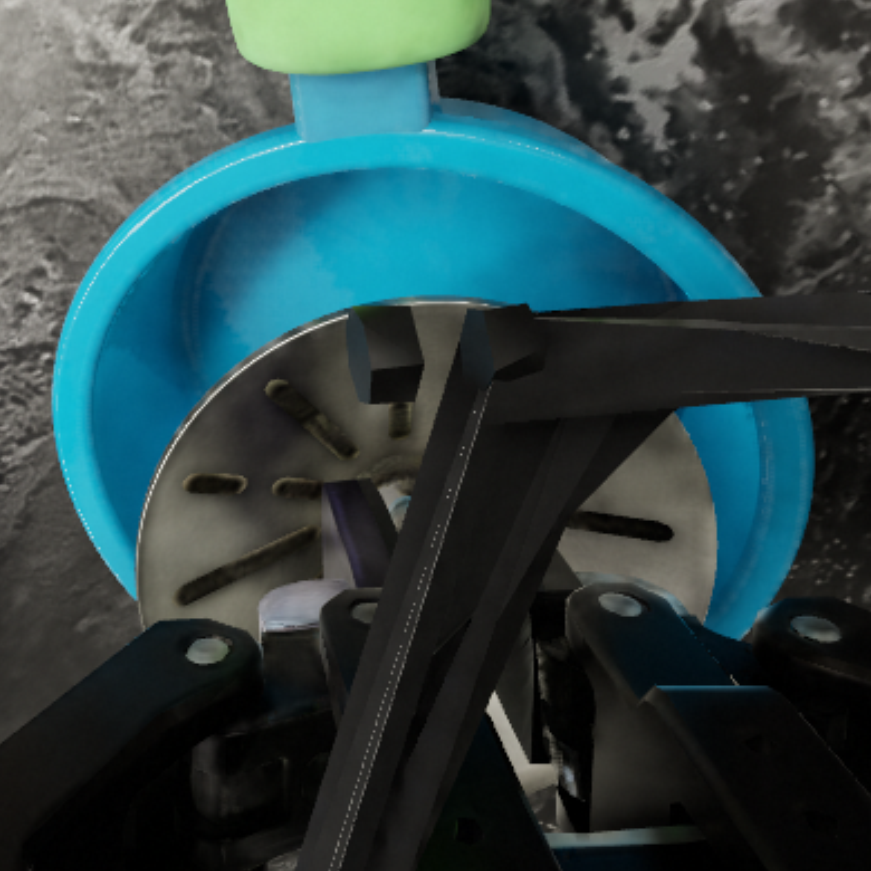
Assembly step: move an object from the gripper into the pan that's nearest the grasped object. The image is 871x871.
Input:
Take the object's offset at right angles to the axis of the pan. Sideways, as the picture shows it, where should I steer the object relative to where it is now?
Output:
Further left

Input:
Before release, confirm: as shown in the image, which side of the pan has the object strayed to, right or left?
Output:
Right

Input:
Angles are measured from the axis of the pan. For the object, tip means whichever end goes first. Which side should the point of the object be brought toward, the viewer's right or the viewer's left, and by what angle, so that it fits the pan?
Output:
The viewer's right, 13°

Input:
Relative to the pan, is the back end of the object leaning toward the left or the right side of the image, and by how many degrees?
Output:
Toward the right side, 13 degrees

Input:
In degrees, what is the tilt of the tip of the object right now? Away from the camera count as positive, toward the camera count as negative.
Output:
+11°

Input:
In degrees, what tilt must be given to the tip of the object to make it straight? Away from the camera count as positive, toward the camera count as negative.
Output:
-11°

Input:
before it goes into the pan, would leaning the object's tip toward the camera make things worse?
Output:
no

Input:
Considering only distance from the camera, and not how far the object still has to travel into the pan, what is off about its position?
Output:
It is too far from the camera

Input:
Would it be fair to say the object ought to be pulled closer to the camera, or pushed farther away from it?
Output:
pulled
